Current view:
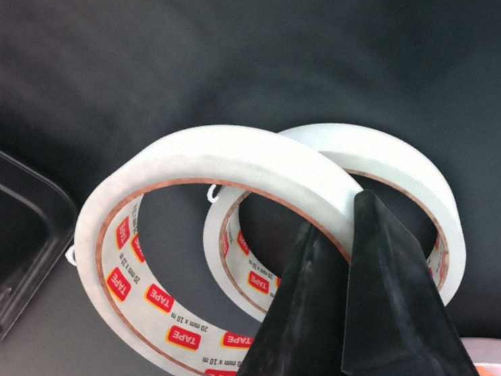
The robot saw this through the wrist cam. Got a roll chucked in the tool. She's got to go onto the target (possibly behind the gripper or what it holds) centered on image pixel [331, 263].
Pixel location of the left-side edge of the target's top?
x=201, y=232
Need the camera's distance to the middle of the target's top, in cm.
15.0 cm
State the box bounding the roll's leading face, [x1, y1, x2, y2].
[113, 124, 394, 355]
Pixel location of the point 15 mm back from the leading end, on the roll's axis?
x=233, y=291
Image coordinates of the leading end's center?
x=251, y=258
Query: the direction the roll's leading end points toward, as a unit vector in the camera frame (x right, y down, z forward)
[0.15, -0.48, 0.86]
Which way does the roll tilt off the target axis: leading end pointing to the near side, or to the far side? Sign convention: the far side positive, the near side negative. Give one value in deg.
3
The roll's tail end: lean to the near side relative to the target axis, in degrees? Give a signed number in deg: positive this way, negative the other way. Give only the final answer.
3
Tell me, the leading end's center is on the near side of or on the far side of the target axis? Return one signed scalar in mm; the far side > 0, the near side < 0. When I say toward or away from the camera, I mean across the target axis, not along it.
-4
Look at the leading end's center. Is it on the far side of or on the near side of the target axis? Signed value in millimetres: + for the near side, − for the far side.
4
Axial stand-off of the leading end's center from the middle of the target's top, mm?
9 mm
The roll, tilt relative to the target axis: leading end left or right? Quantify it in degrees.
5° right
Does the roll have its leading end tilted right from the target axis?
Yes
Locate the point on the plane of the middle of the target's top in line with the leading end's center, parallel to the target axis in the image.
x=258, y=238
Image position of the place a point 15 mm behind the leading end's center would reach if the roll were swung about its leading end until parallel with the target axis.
x=237, y=294
